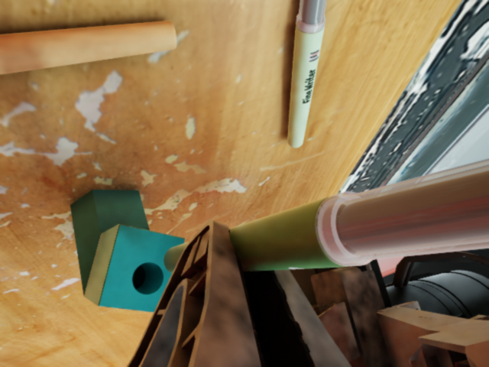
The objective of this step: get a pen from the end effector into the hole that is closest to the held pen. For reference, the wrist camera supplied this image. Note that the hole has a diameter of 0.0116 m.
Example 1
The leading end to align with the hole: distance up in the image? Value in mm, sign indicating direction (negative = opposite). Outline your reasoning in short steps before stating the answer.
Leading end at (175, 260), hole at (148, 278)
Gap along the axis ≈ 14.8 mm
Pushed straight in, it lands at (163, 260)
Its miss has a component of 17.7 px up in the image
Scale that way ≈ 2.72 px/mm
Offset = 17.7 / 2.72 = 6.5 mm
Answer: -6.5
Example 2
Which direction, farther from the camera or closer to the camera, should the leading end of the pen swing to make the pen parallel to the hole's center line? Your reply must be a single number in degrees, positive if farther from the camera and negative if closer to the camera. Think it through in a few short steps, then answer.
Leading end at (175, 260)
50 mm back along its center line: (250, 246)
If it were straight, that would be at (247, 256)
The difference has a component of 2.6 px farther from the camera
At about 3.76 px/mm, that's 2.6 / 3.76 = 0.7 mm
Its back end leans asin(0.7 / 50) = 1° that way, so its leading end points closer to the camera
Answer: 1
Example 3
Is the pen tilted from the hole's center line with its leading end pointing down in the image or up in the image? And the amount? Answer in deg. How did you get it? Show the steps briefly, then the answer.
Leading end at (175, 260)
50 mm back along its center line: (250, 246)
If it were straight, that would be at (247, 256)
The difference has a component of 10.3 px up in the image
At about 4.44 px/mm, that's 10.3 / 4.44 = 2.3 mm
Its back end leans asin(2.3 / 50) = 3° that way, so its leading end points down in the image
Answer: down, 3°
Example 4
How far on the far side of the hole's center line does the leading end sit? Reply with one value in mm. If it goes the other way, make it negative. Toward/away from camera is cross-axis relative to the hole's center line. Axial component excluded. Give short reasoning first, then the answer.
Leading end at (175, 260), hole at (148, 278)
Gap along the axis ≈ 14.8 mm
Pushed straight in, it lands at (163, 260)
Its miss has a component of 13.4 px farther from the camera
Scale that way ≈ 2.61 px/mm
Offset = 13.4 / 2.61 = 5.1 mm
Answer: 5.1
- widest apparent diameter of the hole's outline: 33 px
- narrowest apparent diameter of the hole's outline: 30 px
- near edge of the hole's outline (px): (132, 278)
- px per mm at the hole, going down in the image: 2.8
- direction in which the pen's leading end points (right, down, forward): [-0.51, 0.24, 0.83]
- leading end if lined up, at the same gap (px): (159, 279)
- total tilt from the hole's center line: 3°
